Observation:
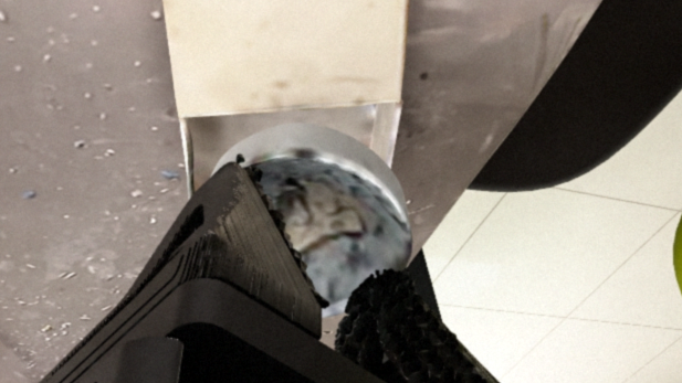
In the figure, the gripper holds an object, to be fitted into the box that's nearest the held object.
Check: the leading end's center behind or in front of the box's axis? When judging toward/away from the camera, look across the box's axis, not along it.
In front

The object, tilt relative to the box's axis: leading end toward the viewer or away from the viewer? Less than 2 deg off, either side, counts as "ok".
Away

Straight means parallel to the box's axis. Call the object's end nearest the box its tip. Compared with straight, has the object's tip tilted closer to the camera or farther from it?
Farther from the camera.

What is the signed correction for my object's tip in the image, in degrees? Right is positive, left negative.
-12°

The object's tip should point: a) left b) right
a

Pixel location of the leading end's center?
(311, 205)

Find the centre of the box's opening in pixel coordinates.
(290, 180)

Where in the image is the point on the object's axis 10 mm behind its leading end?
(307, 233)

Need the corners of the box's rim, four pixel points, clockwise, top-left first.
(184, 116), (396, 102), (375, 231), (199, 247)

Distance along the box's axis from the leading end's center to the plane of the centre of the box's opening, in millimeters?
15.8 mm

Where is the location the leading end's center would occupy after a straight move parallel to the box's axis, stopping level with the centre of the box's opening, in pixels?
(301, 156)

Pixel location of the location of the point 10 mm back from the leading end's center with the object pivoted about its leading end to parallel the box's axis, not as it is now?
(317, 238)

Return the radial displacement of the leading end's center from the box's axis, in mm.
9.3
